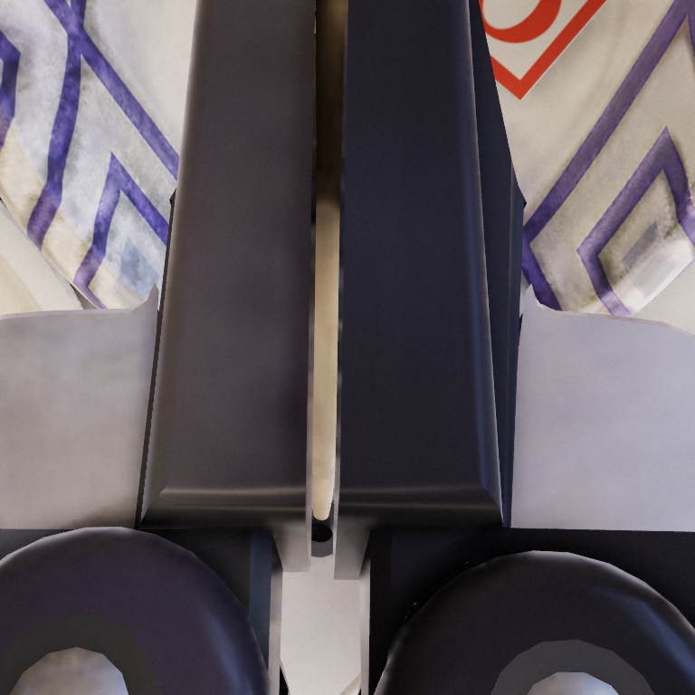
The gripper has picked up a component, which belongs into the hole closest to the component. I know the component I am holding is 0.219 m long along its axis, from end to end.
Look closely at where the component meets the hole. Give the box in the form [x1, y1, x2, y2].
[280, 460, 380, 560]
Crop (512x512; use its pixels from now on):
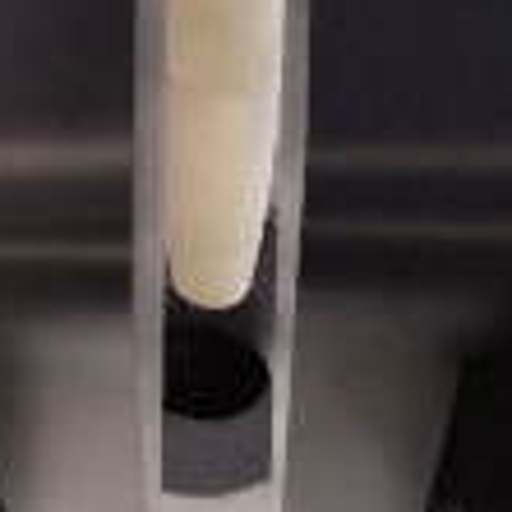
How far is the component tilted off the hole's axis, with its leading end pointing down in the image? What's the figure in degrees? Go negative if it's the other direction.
-1
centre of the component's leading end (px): (211, 277)
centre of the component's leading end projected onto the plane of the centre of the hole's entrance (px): (210, 301)
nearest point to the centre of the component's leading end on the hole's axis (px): (202, 324)
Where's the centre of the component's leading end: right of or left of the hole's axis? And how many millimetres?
right, 0.4 mm
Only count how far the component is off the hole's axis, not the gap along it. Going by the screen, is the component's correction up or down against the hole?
The correction is down on the screen.
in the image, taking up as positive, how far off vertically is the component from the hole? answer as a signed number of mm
+2.4 mm
